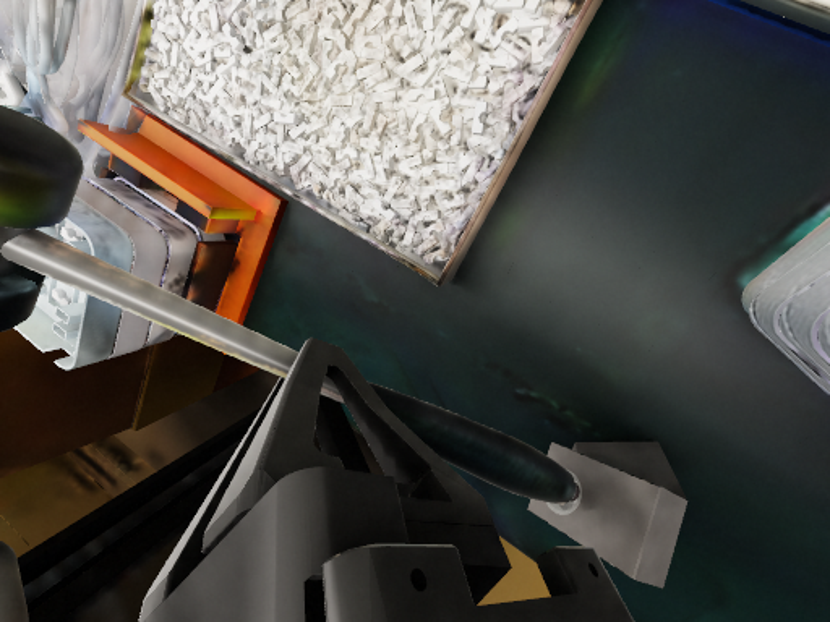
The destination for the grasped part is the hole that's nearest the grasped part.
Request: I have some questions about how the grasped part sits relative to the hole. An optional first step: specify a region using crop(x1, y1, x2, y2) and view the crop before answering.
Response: crop(500, 420, 700, 620)
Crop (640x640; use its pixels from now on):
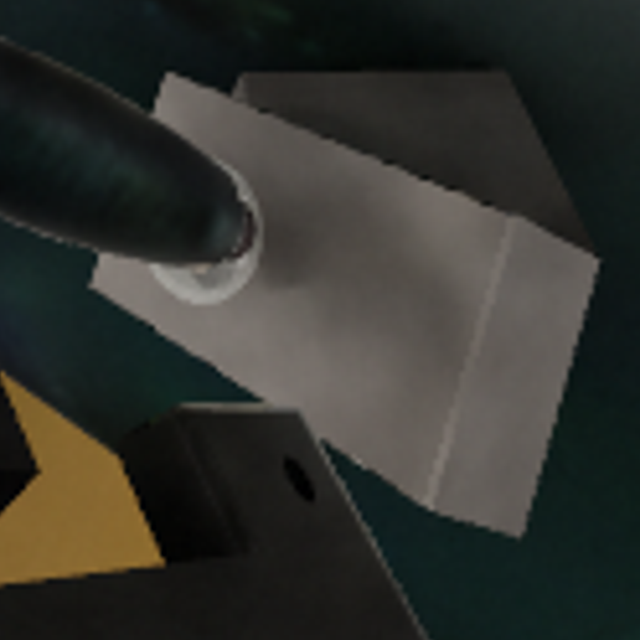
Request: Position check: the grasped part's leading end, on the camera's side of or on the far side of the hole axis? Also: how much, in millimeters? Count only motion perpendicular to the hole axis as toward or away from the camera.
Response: camera's side, 13.6 mm
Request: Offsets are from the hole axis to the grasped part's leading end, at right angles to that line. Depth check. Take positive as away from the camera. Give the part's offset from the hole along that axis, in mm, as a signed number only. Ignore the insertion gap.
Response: -13.6
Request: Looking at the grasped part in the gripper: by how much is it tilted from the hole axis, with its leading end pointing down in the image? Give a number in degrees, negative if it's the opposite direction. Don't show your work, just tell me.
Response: 0
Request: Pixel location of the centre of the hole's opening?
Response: (199, 227)
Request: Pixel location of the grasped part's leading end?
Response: (232, 229)
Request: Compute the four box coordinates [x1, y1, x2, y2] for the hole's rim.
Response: [149, 167, 252, 291]
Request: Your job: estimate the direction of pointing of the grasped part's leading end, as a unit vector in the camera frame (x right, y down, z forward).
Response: [0.77, 0.47, 0.43]
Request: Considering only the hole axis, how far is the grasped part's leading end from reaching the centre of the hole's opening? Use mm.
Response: 10.6 mm
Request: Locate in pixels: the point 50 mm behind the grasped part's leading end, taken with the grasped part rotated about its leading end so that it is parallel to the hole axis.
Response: (36, 144)
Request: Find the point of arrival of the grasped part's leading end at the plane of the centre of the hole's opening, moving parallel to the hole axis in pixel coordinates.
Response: (268, 245)
